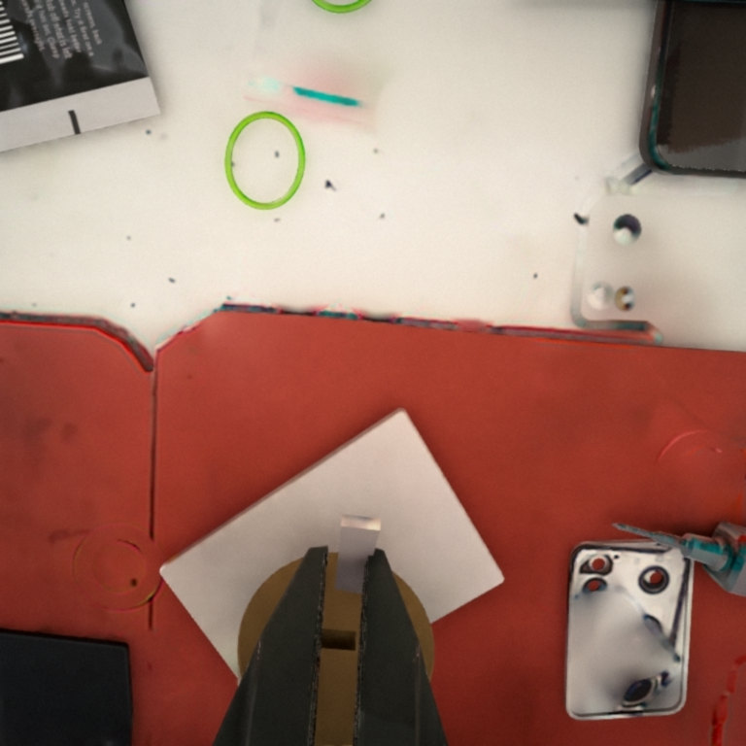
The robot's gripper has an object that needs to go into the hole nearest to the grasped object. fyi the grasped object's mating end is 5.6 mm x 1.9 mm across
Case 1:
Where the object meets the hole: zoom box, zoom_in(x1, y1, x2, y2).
zoom_in(170, 480, 430, 740)
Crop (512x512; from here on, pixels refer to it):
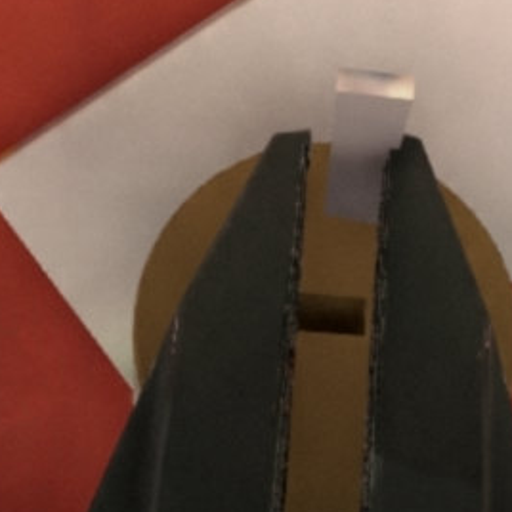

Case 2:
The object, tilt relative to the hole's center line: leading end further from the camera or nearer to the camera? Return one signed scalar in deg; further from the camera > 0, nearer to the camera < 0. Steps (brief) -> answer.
Leading end at (354, 213)
30 mm back along its center line: (380, 88)
If it were straight, that would be at (396, 34)
The difference has a component of 53.4 px nearer to the camera
At about 10.85 px/mm, that's 53.4 / 10.85 = 4.9 mm
Its tail end leans asin(4.9 / 30) = 9° that way, so its leading end points further from the camera
So: 9

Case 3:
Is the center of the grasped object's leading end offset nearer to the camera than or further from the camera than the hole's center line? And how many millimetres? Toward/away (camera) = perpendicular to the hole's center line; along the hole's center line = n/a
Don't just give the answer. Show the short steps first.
Leading end at (354, 213), hole at (330, 314)
Gap along the axis ≈ 32.4 mm
Pushed straight in, it lands at (322, 349)
Its miss has a component of 35.9 px nearer to the camera
Scale that way ≈ 8.77 px/mm
Offset = 35.9 / 8.77 = 4.1 mm
So: Nearer, 4.1 mm

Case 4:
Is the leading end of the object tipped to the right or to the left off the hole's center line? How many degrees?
0°
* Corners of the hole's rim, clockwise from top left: (296, 292), (366, 298), (364, 336), (293, 330)
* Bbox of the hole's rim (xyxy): [293, 292, 366, 336]
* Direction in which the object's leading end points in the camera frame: [-0.09, 0.58, 0.81]
